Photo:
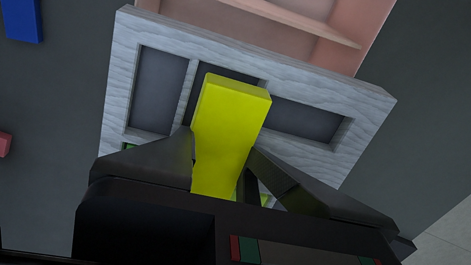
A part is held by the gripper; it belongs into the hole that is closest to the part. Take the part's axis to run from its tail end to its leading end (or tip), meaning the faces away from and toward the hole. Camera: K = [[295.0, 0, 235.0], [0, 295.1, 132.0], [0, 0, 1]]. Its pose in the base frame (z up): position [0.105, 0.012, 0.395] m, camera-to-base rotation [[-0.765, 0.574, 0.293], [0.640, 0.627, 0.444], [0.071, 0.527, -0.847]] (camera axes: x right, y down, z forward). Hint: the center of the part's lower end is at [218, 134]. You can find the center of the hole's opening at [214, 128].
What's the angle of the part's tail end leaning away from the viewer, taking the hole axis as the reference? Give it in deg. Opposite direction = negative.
-1
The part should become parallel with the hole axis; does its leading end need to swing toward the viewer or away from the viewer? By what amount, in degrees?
Toward, 1°
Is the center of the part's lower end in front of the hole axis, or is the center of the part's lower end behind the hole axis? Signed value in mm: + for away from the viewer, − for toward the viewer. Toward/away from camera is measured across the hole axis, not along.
2.1
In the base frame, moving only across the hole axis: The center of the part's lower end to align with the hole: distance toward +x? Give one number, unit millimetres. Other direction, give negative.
0.1
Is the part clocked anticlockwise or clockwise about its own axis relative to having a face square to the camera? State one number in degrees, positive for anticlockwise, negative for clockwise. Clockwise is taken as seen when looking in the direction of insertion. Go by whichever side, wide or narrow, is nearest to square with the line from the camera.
-20
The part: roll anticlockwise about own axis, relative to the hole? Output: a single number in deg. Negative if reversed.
0
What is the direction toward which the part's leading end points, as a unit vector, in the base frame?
[0.02, 0.01, -1.00]
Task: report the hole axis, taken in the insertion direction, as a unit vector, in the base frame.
[0.00, 0.00, -1.00]
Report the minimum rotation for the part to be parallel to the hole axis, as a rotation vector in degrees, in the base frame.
[0, 1, 0]
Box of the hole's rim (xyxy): [167, 59, 268, 181]
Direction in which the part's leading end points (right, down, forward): [-0.08, -0.51, 0.86]
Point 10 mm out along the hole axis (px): [214, 139]
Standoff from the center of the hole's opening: 2.7 mm
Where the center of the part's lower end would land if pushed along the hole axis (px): [218, 131]
